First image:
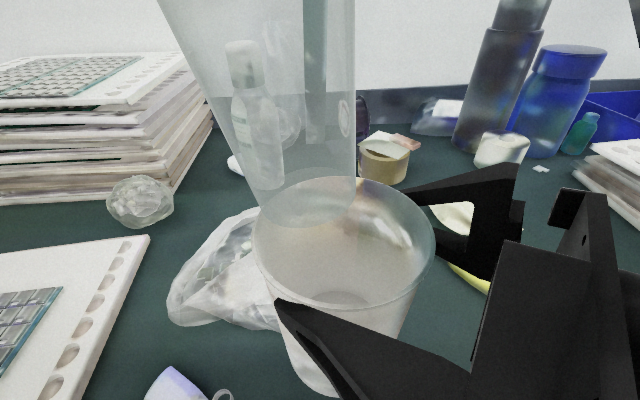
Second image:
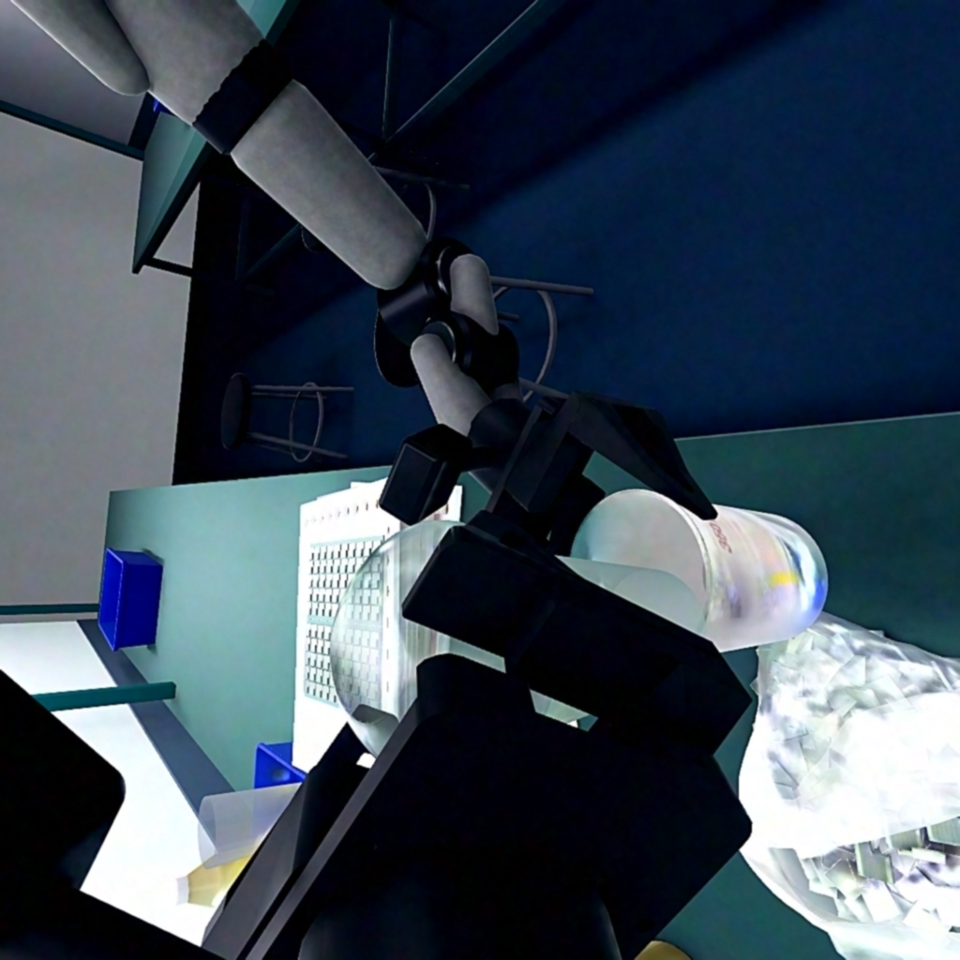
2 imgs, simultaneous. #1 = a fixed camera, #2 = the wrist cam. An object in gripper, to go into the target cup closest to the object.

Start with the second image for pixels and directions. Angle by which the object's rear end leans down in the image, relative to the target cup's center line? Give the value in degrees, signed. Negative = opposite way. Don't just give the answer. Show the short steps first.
Leading end at (652, 625)
50 mm back along its center line: (588, 632)
If it were straight, that would be at (577, 631)
The difference has a component of 1.2 px down in the image
At about 2.49 px/mm, that's 1.2 / 2.49 = 0.5 mm
Its rear end leans asin(0.5 / 50) = 1° that way, so its leading end points up in the image
Final answer: 1

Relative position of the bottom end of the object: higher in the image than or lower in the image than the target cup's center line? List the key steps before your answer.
Leading end at (652, 625), target cup at (631, 577)
Gap along the axis ≈ 4.3 mm
Pushed straight in, it lands at (658, 625)
Its miss has a component of 48.6 px down in the image
Scale that way ≈ 2.12 px/mm
Offset = 48.6 / 2.12 = 22.9 mm
Final answer: lower

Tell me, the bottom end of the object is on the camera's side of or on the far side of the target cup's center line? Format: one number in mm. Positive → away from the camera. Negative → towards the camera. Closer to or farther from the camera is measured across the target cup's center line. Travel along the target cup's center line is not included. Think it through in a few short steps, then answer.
The second image: leading end at (652, 625), target cup at (631, 577)
The first image: leading end at (307, 193), target cup at (341, 225)
Let g be the gap along the axis, d the offset away from the second image's camera, and s the offset downward in the second image
s ≈ 22.9 mm
In the second image it looks -9.0 mm out along the axis: 0.64 g + 0.77 d - 0.04 s = -9.0
In the first image it looks -18.7 mm across the axis (right is positive): 0.98 d - 0.22 s = -18.7
Solving: g = 4.1 mm, d = -13.9 mm
Final answer: -13.9

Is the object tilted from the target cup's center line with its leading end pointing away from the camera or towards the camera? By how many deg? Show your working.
If it were straight, the object would be seen about 38° from end-on
It's seen about 31° from end-on
Its rear end leans 38 - 31 = 7° towards the camera, so its leading end points away from the camera
Final answer: away, 7°
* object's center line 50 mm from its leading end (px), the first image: (286, 102)
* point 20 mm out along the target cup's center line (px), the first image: (342, 193)
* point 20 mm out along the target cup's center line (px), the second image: (603, 577)
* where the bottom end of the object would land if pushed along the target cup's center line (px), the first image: (308, 199)
